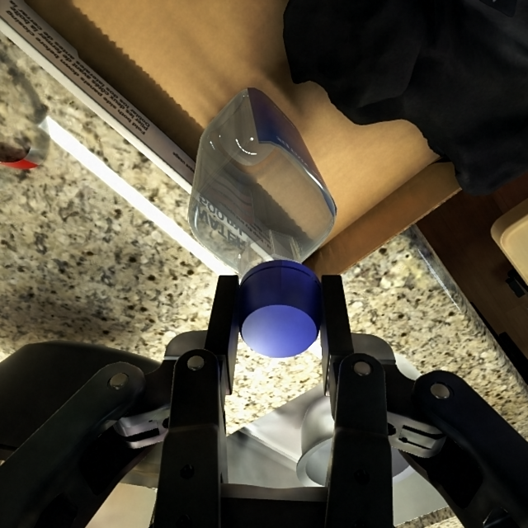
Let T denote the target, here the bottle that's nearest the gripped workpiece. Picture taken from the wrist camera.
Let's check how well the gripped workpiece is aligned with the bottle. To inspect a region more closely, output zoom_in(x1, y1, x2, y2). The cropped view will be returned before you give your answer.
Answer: zoom_in(200, 210, 360, 370)
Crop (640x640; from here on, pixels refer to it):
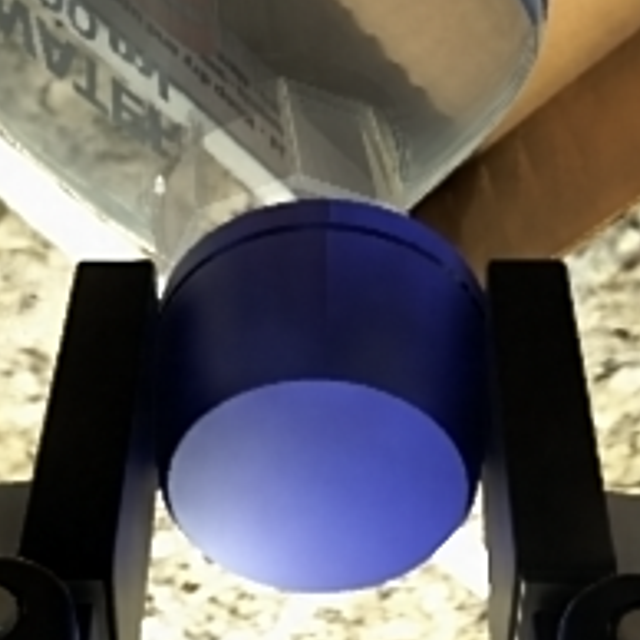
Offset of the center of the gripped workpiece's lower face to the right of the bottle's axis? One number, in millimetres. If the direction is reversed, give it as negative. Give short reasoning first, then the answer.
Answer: Leading end at (321, 329), bottle at (291, 286)
Gap along the axis ≈ 4.3 mm
Pushed straight on, it lands at (317, 300)
Its miss has a component of 22.9 px to the right
Scale that way ≈ 10.33 px/mm
Offset = 22.9 / 10.33 = 2.2 mm
So: 2.2
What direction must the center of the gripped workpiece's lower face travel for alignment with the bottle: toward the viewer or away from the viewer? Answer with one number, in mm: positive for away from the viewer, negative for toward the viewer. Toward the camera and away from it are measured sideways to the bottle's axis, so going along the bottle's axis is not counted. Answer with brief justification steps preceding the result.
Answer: Leading end at (321, 329), bottle at (291, 286)
Gap along the axis ≈ 4.3 mm
Pushed straight on, it lands at (317, 300)
Its miss has a component of 17.6 px away from the viewer
Scale that way ≈ 8.01 px/mm
Offset = 17.6 / 8.01 = 2.2 mm
So: -2.2
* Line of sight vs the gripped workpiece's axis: 39 deg
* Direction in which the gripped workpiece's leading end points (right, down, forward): [0.06, -0.58, 0.81]
